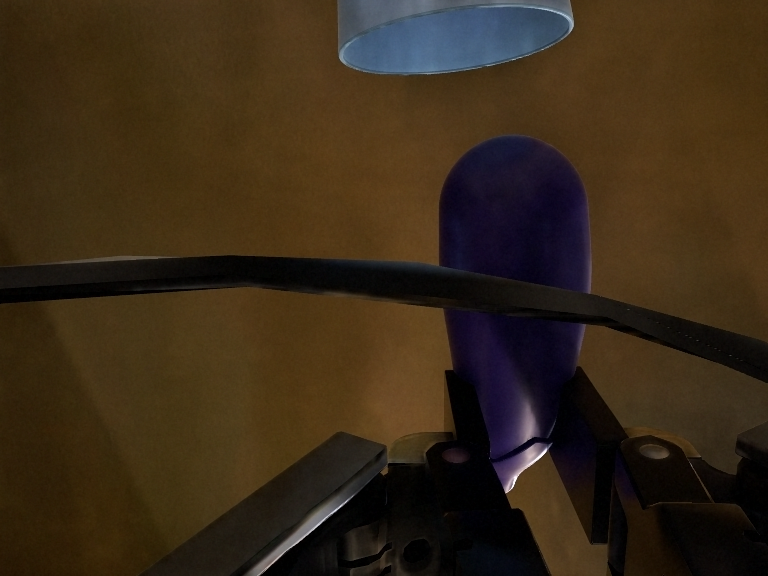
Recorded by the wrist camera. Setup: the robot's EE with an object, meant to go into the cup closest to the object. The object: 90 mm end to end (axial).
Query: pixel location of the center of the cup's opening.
(454, 45)
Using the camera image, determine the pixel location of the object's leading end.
(509, 136)
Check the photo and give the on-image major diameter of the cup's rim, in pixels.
227
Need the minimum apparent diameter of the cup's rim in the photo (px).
58
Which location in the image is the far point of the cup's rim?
(460, 70)
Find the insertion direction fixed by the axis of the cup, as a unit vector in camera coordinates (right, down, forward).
[-0.11, -0.99, -0.05]
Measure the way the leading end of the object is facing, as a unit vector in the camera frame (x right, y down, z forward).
[-0.08, -0.92, -0.37]
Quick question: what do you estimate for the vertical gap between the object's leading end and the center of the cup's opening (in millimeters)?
21
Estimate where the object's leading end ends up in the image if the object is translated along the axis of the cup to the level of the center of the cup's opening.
(498, 28)
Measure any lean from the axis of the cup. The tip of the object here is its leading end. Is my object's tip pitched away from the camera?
No.
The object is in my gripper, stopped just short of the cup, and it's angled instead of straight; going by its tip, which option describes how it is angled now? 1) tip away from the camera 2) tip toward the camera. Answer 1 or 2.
2
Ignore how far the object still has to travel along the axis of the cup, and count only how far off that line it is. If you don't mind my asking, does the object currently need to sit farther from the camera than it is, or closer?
farther
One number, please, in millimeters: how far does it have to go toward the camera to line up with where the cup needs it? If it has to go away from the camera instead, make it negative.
-8 mm
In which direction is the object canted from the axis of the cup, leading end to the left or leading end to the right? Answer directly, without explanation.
right
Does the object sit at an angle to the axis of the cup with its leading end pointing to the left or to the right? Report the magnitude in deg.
3.8° right
